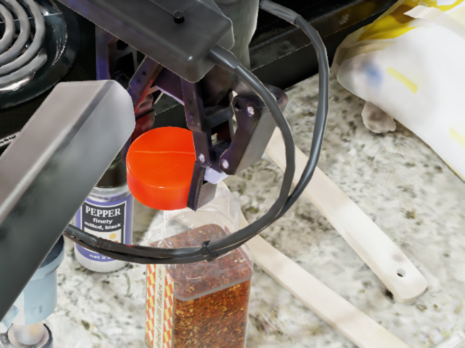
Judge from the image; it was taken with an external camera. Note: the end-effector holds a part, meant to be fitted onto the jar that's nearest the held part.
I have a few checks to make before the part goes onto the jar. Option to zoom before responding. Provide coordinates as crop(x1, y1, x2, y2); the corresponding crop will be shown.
crop(50, 70, 300, 320)
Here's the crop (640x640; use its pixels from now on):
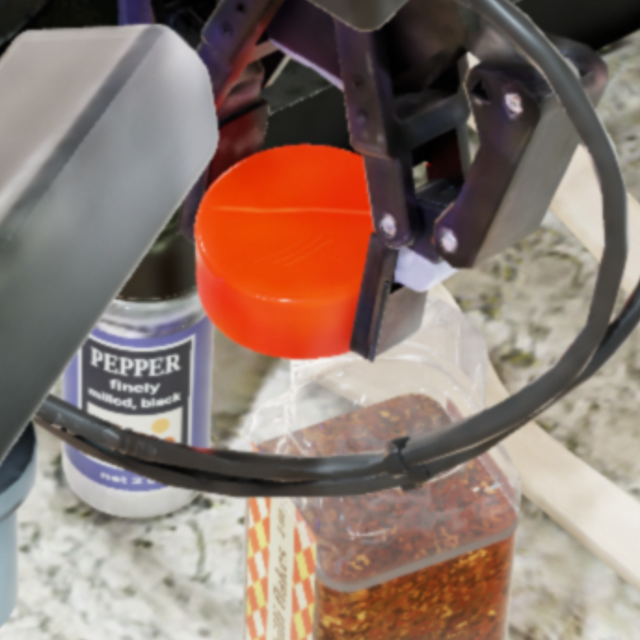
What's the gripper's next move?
Tilt the part's top 4° right and 5° away from the camera, pivoting on its lower end. Shift the part 22.4 mm right and 19.9 mm towards the camera. Then push it straight on.
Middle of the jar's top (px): (390, 355)
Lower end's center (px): (307, 279)
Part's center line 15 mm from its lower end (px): (305, 239)
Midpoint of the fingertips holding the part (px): (296, 296)
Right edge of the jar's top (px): (489, 362)
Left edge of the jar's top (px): (290, 349)
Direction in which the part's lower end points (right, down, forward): [0.00, 0.67, 0.74]
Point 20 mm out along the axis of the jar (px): (394, 298)
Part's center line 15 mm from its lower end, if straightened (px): (309, 236)
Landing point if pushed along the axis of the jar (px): (306, 295)
